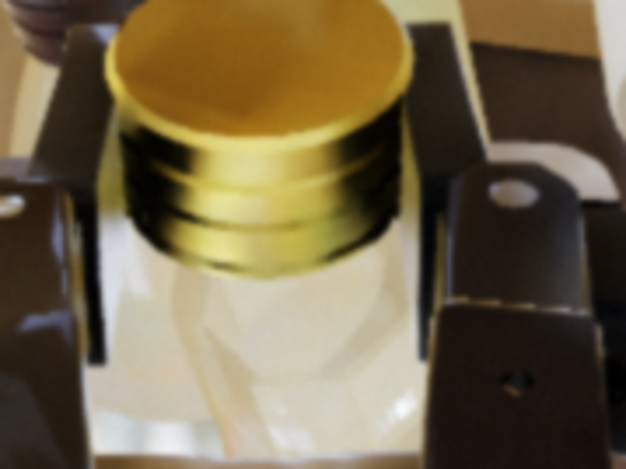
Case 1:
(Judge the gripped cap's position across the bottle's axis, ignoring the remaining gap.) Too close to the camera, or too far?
Too far.
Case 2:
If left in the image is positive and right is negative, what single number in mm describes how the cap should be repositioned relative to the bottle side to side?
-0.8 mm
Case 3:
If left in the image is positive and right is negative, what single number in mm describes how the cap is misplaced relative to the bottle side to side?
+0.8 mm
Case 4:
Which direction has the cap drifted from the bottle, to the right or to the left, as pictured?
It has drifted to the left.
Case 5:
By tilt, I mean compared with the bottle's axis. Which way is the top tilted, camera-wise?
Away from the camera.
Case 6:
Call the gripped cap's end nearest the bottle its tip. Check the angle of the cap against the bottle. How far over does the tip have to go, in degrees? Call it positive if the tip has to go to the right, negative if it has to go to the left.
+13°
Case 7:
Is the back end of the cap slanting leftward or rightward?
It slants rightward.
